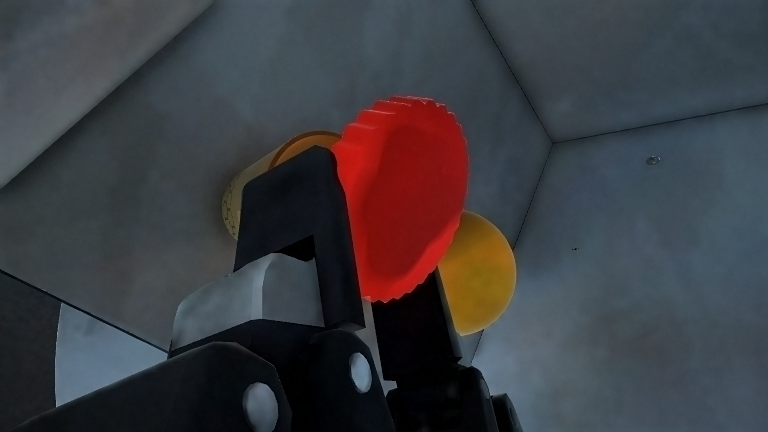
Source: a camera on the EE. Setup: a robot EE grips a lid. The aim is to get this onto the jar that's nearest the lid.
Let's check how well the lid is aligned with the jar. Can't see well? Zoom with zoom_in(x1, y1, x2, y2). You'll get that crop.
zoom_in(140, 20, 480, 360)
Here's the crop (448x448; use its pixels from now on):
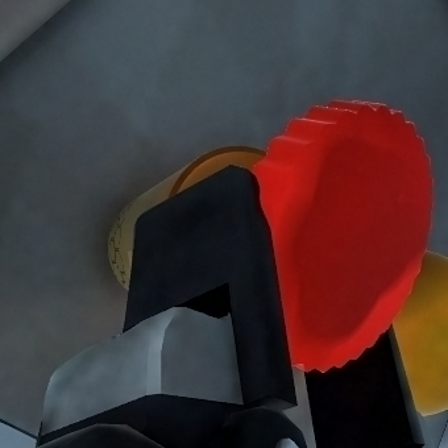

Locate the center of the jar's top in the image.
(251, 237)

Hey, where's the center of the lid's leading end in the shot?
(331, 235)

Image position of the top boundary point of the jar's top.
(239, 144)

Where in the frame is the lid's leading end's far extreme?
(402, 221)

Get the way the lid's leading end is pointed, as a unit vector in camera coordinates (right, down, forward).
[-0.74, -0.27, 0.62]

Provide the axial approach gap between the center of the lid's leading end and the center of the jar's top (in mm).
32.5

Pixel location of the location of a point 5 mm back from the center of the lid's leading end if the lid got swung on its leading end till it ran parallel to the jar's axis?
(348, 233)

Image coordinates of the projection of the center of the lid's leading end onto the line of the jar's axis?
(339, 226)

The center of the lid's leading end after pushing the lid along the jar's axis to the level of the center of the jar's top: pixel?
(243, 245)

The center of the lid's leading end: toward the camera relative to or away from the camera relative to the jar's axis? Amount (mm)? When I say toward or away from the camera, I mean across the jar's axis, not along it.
2.6 mm toward

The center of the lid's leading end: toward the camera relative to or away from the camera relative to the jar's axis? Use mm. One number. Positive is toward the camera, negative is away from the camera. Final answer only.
2.6

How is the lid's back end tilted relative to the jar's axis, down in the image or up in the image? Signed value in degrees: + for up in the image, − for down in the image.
-19

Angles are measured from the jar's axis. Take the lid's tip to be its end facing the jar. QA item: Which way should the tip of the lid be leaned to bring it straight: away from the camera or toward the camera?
The tip should be leaned 8° away from the camera.

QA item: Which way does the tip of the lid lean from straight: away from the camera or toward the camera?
The tip leans 8° toward the camera.
